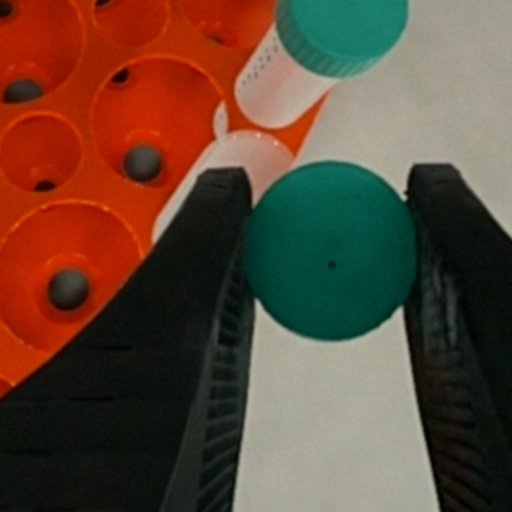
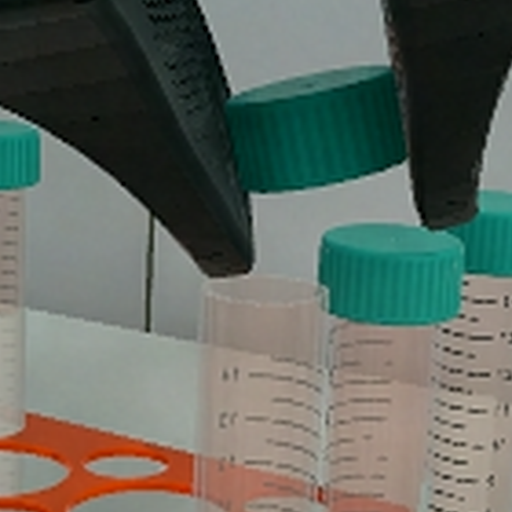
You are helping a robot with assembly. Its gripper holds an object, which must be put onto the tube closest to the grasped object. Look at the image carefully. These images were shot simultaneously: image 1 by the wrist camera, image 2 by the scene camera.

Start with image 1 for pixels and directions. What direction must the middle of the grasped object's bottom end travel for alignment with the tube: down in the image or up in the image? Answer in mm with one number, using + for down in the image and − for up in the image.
-11.4
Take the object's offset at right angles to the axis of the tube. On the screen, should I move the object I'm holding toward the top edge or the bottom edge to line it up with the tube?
top
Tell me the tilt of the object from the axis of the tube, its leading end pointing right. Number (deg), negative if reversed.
14
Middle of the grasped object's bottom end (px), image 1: (329, 254)
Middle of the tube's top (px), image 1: (248, 185)
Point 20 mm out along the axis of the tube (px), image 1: (276, 160)
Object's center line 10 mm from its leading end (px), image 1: (331, 247)
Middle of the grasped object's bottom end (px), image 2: (327, 170)
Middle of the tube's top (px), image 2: (265, 288)
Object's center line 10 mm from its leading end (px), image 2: (310, 88)
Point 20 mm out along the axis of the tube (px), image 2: (271, 134)
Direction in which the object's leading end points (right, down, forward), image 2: [0.20, 0.95, 0.24]
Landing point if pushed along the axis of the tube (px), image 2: (320, 314)
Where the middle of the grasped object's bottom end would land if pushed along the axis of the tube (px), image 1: (297, 265)
